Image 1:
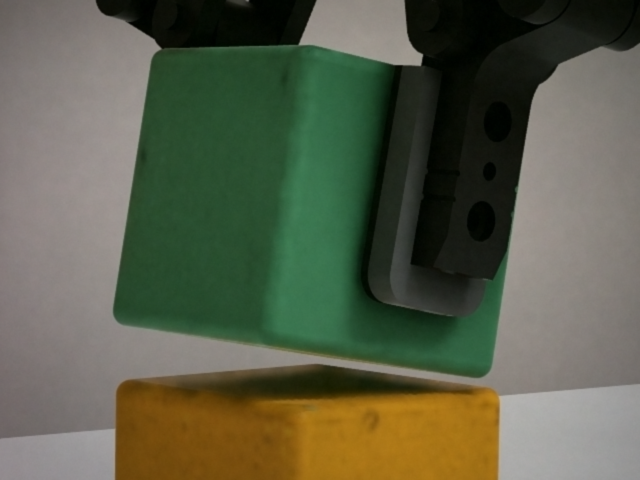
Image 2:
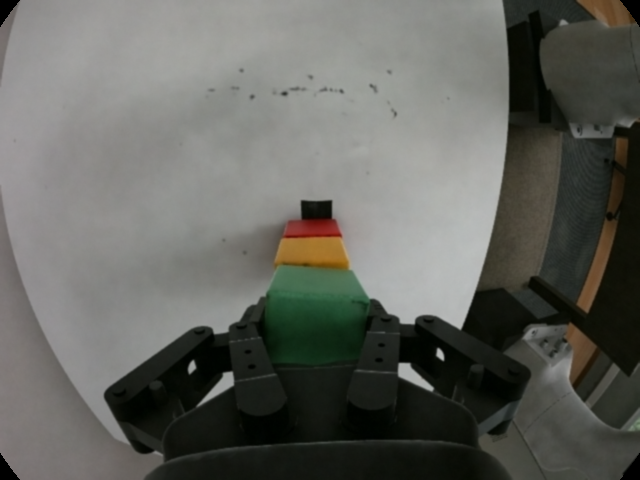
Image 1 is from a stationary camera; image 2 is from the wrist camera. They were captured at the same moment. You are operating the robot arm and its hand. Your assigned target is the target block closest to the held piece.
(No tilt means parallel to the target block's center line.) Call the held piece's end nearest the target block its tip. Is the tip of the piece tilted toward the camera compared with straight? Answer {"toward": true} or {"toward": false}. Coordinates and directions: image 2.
{"toward": false}

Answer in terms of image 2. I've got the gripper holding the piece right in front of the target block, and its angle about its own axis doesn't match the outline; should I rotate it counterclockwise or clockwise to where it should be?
Rotate it 6° counterclockwise.

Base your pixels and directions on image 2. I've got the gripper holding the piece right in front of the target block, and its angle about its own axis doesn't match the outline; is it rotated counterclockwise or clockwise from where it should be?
It's rotated 6° clockwise from where it should be.

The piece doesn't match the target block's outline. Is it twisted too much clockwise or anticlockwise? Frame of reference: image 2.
clockwise

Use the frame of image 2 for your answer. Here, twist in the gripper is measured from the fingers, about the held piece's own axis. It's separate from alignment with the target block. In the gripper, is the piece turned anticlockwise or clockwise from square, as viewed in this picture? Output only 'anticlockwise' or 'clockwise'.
clockwise

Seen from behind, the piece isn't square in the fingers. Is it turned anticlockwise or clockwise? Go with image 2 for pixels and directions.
clockwise

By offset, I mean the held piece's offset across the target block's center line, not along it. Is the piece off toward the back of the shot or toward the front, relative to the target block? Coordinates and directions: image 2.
Toward the back

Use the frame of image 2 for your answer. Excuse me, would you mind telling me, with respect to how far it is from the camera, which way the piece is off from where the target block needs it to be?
Too far from the camera

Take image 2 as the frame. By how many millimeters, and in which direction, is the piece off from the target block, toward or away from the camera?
2 mm away from the camera
